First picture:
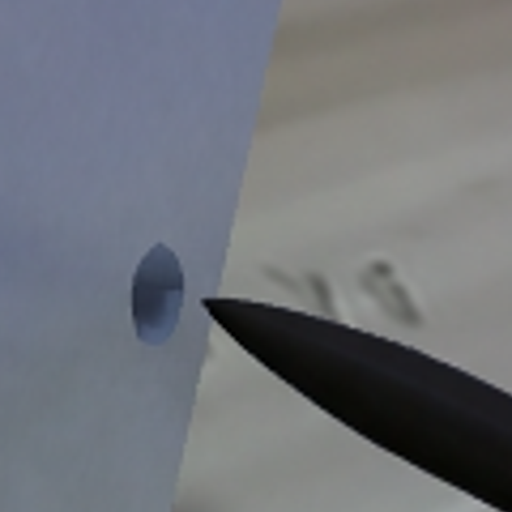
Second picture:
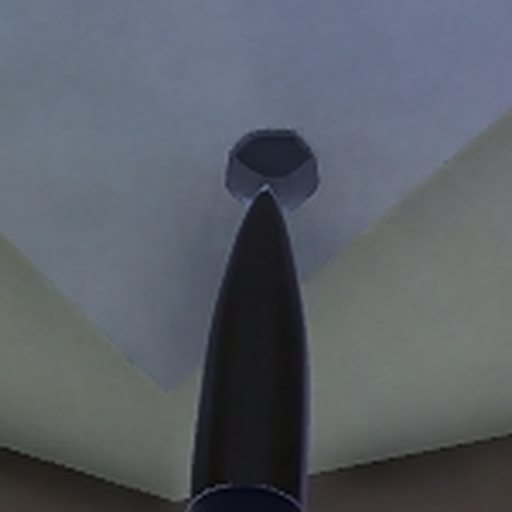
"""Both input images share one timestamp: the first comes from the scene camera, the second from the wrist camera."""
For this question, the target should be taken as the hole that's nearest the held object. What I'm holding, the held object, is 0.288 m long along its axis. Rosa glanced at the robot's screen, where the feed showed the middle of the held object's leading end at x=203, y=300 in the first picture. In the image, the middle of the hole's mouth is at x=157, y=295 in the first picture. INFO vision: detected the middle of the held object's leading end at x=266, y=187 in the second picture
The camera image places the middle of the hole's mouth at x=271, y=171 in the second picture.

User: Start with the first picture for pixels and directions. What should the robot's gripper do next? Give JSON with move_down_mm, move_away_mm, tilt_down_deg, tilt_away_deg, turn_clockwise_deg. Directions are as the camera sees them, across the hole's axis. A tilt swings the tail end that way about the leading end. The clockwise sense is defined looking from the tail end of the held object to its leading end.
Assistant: {"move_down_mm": -0.1, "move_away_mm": 0.5, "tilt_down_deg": -20, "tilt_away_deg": -12, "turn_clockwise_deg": 0}
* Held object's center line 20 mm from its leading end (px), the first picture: x=418, y=408
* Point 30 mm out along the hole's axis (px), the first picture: x=494, y=328
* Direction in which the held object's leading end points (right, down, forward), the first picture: [-0.86, -0.45, 0.23]
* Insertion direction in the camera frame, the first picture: [-0.87, -0.13, 0.47]
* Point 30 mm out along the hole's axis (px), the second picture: x=267, y=311
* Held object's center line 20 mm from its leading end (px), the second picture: x=255, y=362
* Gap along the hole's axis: 0.5 cm
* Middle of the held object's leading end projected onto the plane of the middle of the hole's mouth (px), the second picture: x=267, y=169
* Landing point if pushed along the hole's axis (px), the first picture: x=154, y=295
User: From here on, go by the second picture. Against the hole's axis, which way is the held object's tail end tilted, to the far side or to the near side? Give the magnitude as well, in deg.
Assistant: Far side, 23 degrees
